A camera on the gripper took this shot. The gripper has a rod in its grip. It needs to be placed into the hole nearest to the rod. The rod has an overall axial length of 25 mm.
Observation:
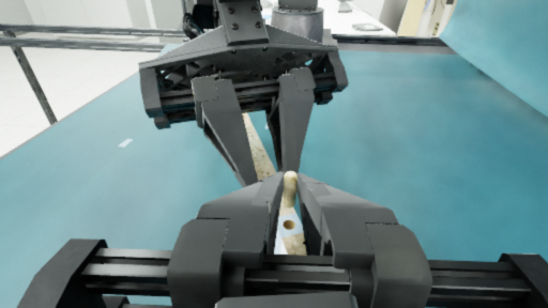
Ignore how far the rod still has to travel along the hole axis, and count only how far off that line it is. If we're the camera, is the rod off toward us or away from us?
away from us
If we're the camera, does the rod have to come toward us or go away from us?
toward us
